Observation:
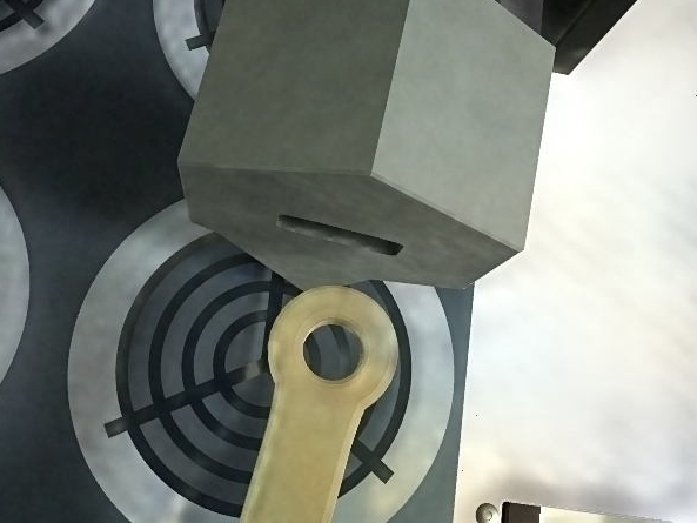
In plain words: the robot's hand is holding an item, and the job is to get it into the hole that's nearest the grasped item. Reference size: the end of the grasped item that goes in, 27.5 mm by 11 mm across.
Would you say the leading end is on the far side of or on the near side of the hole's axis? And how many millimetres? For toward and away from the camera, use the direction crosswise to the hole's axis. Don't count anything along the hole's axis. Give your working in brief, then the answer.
Leading end at (350, 290), hole at (339, 235)
Gap along the axis ≈ 11.7 mm
Pushed straight in, it lands at (361, 240)
Its miss has a component of 0.1 px to the far side
Scale that way ≈ 1.26 px/mm
Offset = 0.1 / 1.26 = 0.1 mm
So: far side, 0.1 mm

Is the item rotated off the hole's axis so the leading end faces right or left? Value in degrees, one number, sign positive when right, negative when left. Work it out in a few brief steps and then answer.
Leading end at (350, 290)
30 mm back along its center line: (310, 426)
If it were straight, that would be at (320, 428)
The difference has a component of 9.5 px left
At about 4.79 px/mm, that's 9.5 / 4.79 = 2.0 mm
Its rear end leans asin(2.0 / 30) = 4° that way, so its leading end points right
So: +4

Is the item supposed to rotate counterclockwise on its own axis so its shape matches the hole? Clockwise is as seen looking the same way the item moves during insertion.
no

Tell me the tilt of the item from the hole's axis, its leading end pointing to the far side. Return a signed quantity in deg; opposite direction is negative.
-1

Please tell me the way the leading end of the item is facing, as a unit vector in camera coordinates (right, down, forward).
[0.28, -0.93, 0.26]

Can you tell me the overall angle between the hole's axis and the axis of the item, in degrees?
4°
